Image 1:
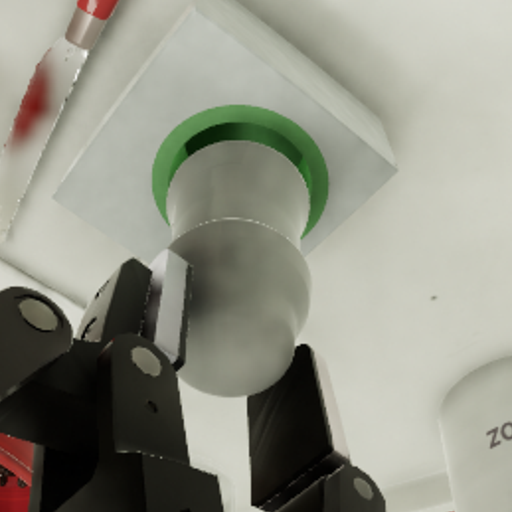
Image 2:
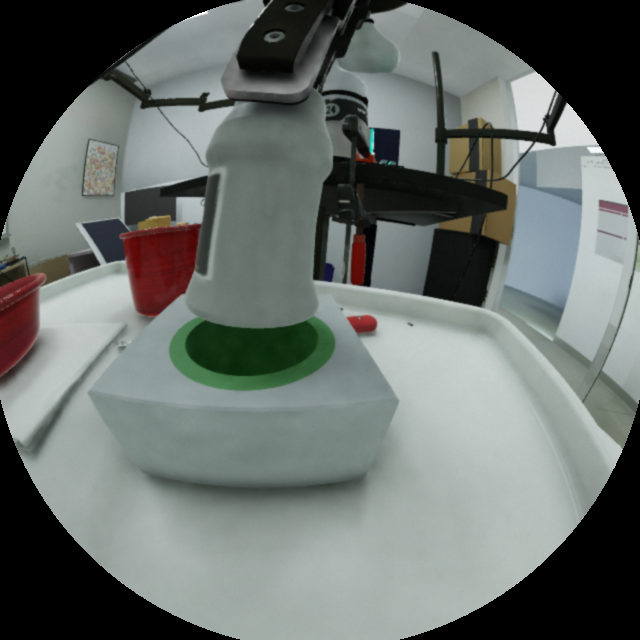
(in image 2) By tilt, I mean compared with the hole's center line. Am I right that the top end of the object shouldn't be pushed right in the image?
Yes
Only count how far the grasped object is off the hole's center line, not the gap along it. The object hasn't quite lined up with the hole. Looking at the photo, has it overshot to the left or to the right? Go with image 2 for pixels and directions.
It has overshot to the right.
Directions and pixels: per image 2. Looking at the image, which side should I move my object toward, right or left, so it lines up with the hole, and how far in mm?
Left, 1 mm
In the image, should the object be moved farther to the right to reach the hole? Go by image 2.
No
